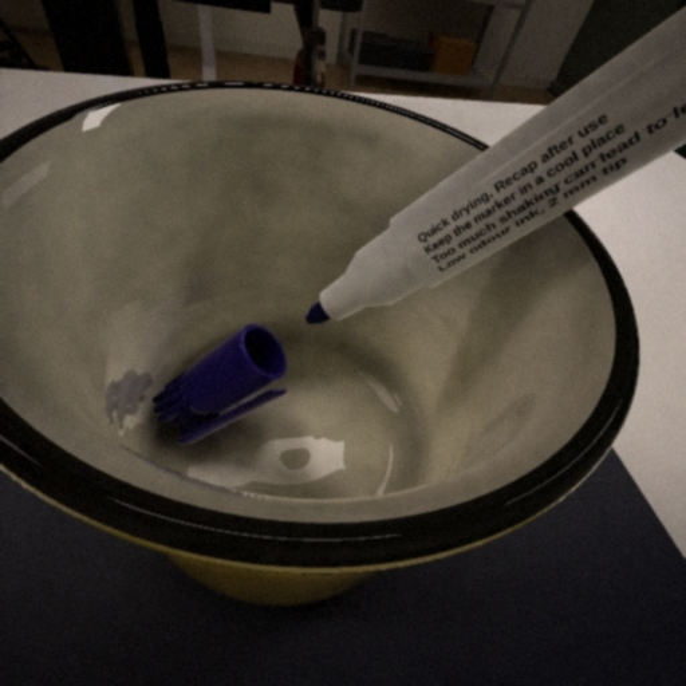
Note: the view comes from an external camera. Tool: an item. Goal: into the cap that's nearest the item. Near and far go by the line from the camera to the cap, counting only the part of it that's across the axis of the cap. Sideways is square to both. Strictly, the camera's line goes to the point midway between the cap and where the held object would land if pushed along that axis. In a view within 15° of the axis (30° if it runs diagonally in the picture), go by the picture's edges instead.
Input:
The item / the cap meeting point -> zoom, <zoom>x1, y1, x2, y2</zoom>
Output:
<zoom>190, 220, 410, 440</zoom>
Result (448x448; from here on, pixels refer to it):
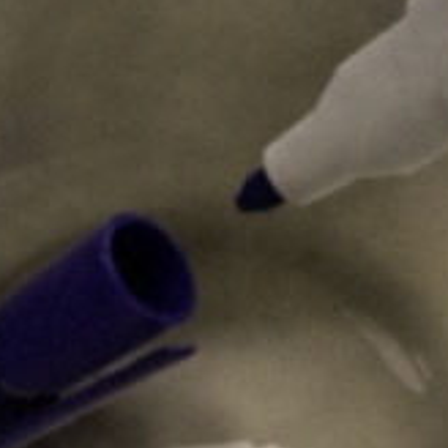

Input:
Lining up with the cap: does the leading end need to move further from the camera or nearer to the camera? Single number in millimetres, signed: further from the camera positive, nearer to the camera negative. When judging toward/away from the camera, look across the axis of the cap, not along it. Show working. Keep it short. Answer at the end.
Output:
Leading end at (238, 206), cap at (152, 267)
Gap along the axis ≈ 16.9 mm
Pushed straight in, it lands at (134, 275)
Its miss has a component of 19.7 px nearer to the camera
Scale that way ≈ 4.98 px/mm
Offset = 19.7 / 4.98 = 4.0 mm
=> 4.0

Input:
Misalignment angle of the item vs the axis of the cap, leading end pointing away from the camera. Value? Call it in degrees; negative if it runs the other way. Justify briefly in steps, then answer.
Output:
If it were straight, the item would be seen about 62° from end-on
It's seen about 56° from end-on
Its tail end leans 62 - 56 = 6° nearer to the camera, so its leading end points further from the camera
=> 6
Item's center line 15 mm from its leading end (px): (342, 140)
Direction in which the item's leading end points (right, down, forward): [-0.74, 0.42, 0.52]
